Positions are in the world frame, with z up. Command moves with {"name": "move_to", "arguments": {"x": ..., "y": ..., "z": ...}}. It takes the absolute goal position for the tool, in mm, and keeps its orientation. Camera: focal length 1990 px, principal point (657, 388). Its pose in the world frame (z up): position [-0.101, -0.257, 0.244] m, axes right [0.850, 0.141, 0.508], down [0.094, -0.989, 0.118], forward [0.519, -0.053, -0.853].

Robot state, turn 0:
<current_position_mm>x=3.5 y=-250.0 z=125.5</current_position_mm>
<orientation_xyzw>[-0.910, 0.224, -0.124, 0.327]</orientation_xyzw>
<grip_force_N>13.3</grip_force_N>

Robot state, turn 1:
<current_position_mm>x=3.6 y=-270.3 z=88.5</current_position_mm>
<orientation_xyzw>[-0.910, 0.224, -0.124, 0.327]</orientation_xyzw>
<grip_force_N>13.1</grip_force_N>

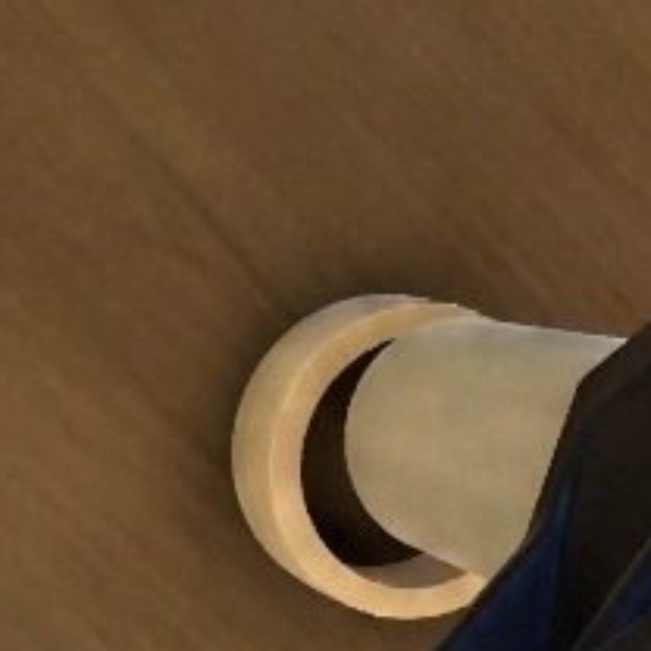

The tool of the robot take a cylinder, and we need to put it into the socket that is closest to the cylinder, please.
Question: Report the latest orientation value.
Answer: [-0.910, 0.224, -0.124, 0.327]

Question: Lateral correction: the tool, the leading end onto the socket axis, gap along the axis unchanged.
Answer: {"name": "move_to", "arguments": {"x": 2.8, "y": -274.7, "z": 88.5}}

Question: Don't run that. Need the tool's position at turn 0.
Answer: x=3.5 y=-250.0 z=125.5
